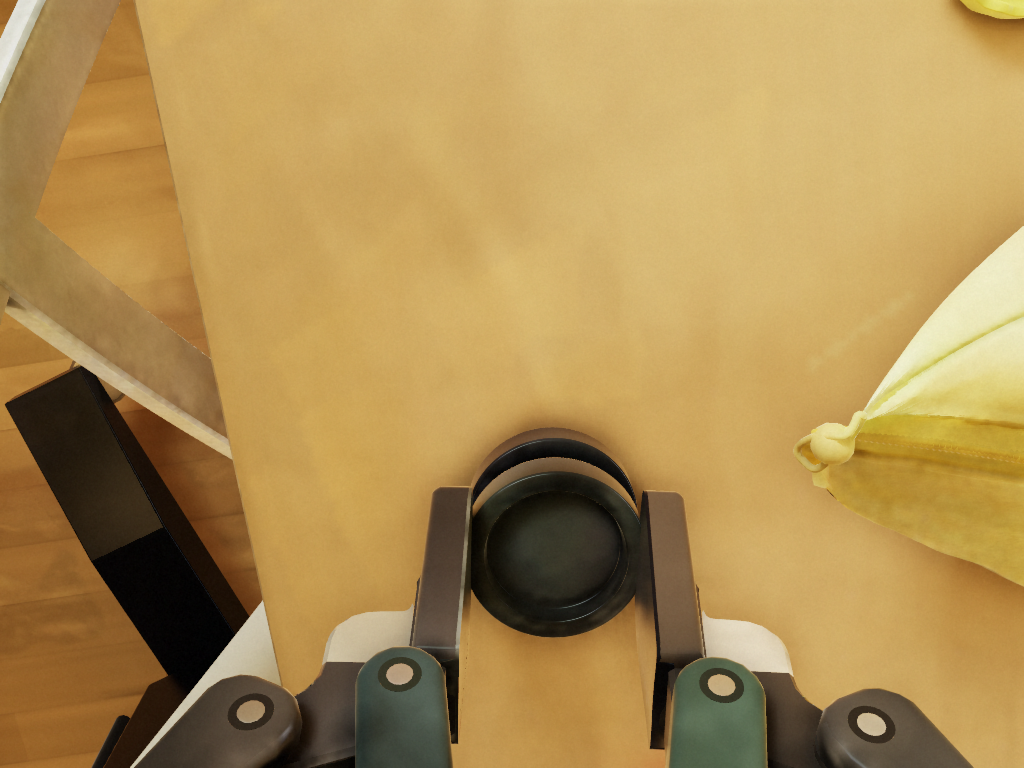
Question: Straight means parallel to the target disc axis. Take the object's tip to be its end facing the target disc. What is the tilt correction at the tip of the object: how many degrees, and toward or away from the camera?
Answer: 2° away from the camera
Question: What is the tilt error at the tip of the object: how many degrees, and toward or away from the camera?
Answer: 2° toward the camera
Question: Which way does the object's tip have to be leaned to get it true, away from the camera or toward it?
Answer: Away
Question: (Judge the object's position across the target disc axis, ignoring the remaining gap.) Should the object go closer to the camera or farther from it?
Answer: Closer
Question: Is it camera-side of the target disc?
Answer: No.
